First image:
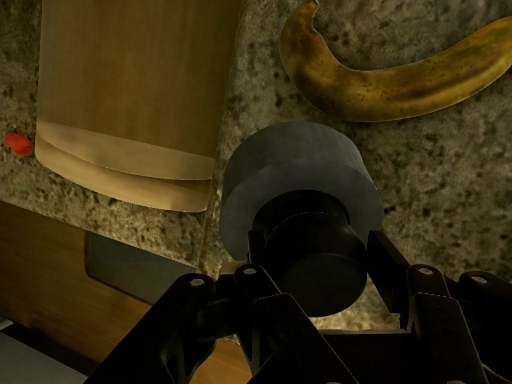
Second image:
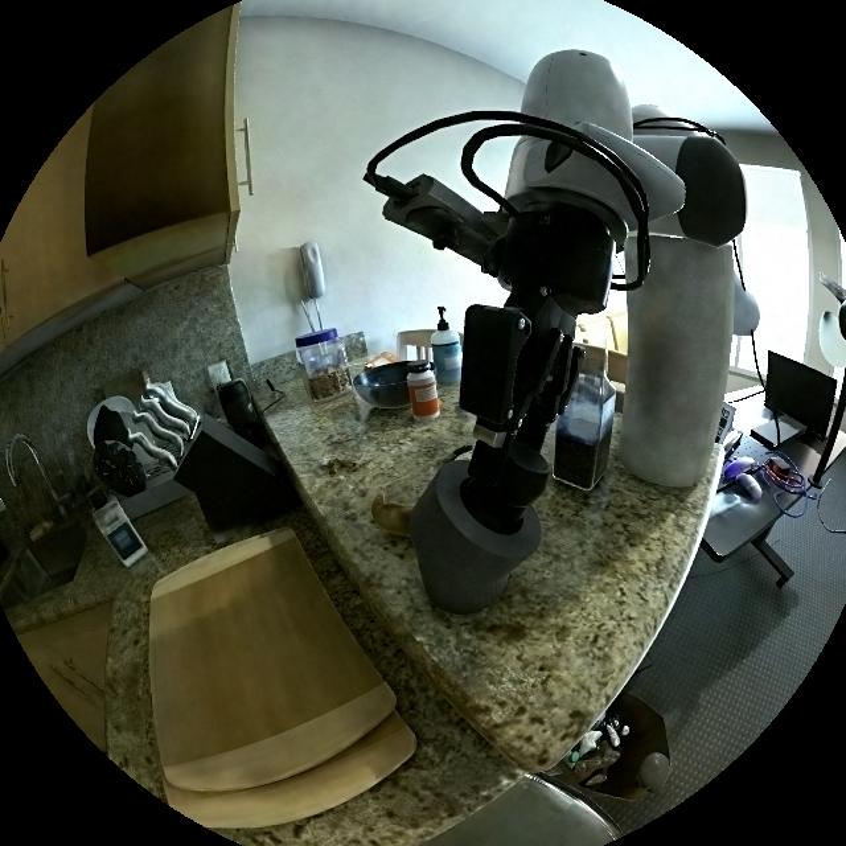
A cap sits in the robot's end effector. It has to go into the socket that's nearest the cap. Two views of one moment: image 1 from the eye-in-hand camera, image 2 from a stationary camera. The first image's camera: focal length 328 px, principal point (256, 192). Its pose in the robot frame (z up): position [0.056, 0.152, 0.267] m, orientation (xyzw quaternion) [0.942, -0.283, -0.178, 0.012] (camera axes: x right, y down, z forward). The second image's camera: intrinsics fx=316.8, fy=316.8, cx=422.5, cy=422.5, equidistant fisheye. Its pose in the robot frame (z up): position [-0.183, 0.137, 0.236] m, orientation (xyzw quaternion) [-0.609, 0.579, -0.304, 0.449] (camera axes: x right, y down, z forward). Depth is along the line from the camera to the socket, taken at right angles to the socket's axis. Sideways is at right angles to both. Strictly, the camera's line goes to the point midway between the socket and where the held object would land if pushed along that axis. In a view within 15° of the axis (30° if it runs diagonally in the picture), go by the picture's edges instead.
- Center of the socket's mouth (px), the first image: (300, 229)
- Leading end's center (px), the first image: (305, 232)
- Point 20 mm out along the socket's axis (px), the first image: (305, 254)
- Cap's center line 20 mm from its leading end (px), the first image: (311, 255)
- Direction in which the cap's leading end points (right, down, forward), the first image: [-0.02, -0.50, 0.86]
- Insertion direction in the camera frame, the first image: [-0.02, -0.60, 0.80]
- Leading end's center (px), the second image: (496, 499)
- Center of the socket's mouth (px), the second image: (492, 504)
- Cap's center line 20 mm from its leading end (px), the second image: (509, 478)
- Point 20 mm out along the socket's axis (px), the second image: (508, 486)
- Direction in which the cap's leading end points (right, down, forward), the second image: [-0.36, 0.83, 0.41]
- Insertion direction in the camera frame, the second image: [-0.44, 0.77, 0.47]
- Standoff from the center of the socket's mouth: 3.6 mm
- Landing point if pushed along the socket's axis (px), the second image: (493, 502)
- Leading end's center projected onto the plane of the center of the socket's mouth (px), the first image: (304, 227)
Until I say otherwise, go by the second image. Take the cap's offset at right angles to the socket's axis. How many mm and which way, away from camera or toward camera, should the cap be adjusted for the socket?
2.5 mm toward the camera.
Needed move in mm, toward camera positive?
2.5 mm
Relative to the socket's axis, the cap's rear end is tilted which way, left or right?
Left
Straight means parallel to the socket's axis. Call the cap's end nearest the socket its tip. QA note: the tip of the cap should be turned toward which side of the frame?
Left
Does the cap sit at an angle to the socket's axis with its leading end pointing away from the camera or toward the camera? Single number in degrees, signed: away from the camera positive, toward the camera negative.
-1
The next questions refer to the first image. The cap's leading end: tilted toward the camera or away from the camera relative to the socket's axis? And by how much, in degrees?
6° away
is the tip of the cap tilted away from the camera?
yes
